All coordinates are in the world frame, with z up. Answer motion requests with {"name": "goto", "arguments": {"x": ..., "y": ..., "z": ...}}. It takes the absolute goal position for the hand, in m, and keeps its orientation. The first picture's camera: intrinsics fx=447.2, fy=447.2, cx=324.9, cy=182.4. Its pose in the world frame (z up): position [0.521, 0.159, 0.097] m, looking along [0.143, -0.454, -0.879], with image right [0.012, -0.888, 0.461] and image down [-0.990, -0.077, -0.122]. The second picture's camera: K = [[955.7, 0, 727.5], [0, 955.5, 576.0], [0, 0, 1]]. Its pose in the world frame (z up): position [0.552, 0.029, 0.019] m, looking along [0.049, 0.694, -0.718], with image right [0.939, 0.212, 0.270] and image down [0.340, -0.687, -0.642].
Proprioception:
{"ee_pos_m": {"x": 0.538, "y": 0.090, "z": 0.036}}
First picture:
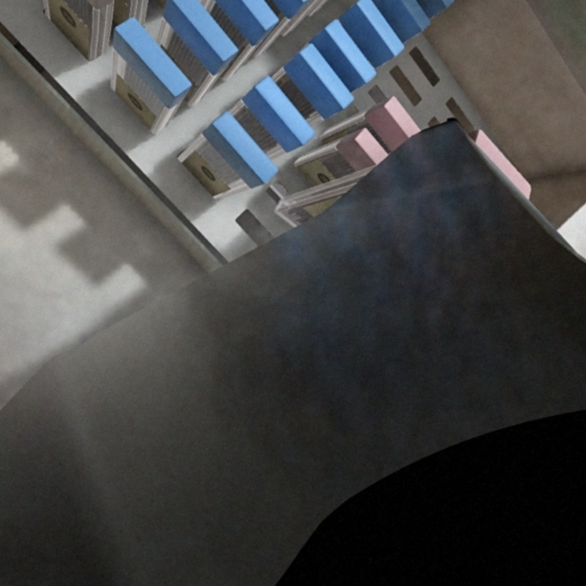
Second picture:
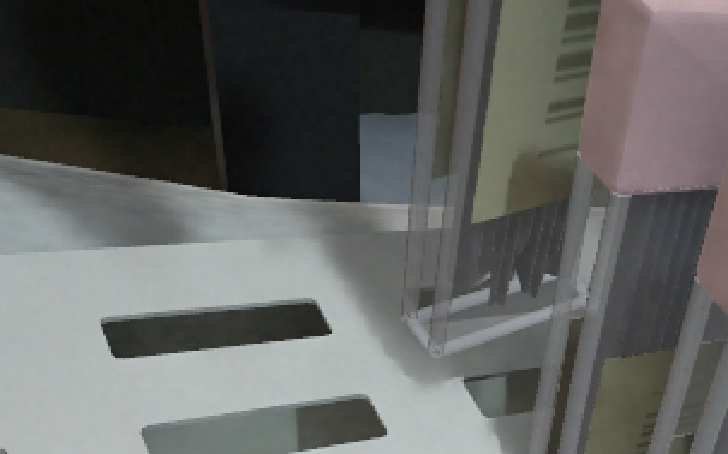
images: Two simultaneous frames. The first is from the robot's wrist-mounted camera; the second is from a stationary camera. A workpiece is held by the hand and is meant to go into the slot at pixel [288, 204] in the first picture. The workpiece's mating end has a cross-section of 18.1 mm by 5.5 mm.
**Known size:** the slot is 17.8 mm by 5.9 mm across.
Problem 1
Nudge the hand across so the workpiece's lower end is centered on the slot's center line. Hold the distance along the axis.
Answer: {"name": "goto", "arguments": {"x": 0.544, "y": 0.091, "z": 0.036}}
